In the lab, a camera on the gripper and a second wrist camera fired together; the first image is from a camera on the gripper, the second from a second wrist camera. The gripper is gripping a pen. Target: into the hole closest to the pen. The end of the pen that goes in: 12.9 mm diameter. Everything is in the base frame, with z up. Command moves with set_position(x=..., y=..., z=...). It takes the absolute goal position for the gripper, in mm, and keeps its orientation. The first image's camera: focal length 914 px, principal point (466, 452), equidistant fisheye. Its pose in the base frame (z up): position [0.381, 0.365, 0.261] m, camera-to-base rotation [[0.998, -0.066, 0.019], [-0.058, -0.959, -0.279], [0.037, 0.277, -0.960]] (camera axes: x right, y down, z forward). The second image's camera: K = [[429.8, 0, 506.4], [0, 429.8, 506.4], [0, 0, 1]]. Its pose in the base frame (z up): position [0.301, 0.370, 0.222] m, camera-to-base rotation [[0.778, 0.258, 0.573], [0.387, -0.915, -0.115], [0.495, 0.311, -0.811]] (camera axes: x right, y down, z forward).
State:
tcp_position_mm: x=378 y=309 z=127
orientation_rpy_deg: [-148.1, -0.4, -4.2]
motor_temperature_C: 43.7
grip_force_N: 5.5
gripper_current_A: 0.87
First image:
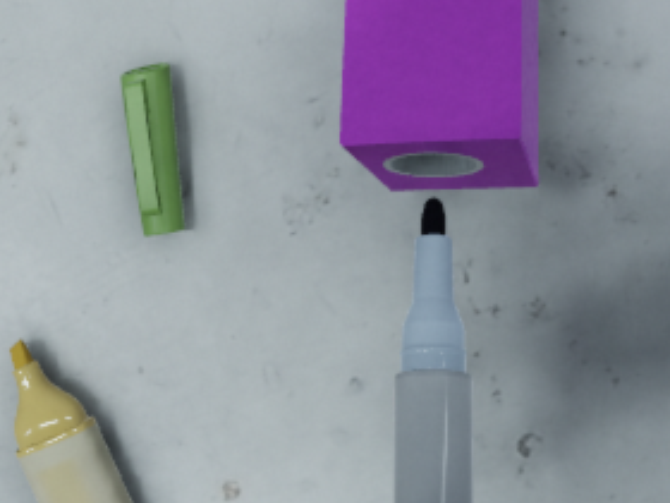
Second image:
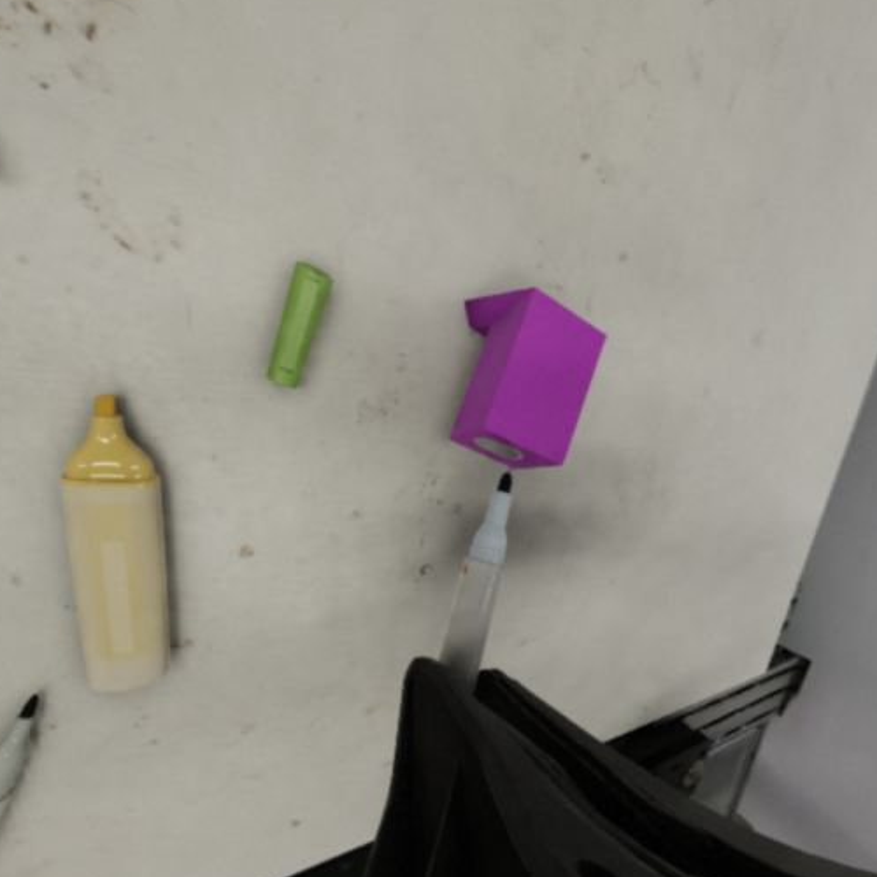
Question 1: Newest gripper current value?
0.87 A

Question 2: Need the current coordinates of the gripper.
x=378 y=309 z=127
